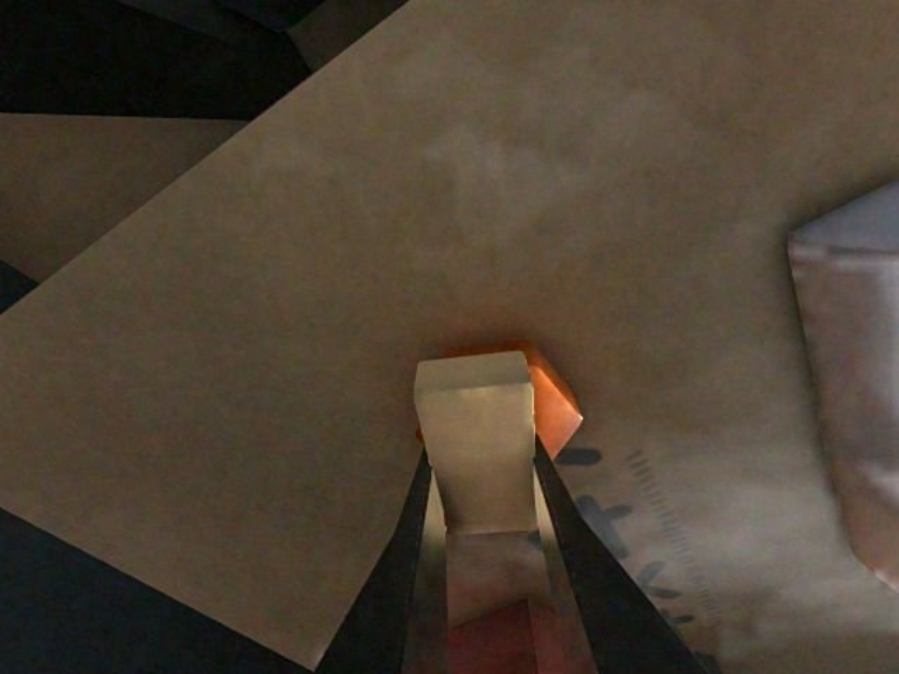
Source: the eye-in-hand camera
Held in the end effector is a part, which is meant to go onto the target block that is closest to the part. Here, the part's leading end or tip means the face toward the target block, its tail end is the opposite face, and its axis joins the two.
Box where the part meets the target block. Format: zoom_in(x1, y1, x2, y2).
zoom_in(320, 290, 630, 600)
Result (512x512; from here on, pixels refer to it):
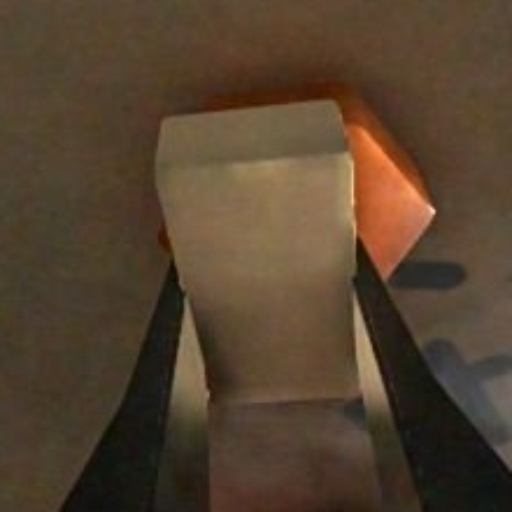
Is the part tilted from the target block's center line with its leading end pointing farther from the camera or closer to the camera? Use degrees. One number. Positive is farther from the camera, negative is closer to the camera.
+1
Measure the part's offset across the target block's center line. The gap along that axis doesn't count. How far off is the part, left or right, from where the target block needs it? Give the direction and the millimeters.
5.3 mm left
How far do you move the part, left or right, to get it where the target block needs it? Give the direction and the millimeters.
5.3 mm right
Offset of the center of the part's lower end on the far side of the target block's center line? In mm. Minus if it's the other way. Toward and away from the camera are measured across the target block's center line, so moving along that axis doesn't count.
-2.4
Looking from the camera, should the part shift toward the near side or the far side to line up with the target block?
Far side
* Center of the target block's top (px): (293, 229)
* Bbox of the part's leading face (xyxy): [160, 95, 348, 340]
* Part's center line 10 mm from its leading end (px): (268, 276)
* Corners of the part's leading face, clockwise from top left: (160, 114), (336, 95), (348, 329), (211, 340)
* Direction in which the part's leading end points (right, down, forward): [0.02, -0.49, 0.87]
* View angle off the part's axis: 45°
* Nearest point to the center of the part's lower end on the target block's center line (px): (294, 241)
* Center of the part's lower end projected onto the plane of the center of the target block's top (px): (264, 222)
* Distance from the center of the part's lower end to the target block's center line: 5.8 mm
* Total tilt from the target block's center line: 1°
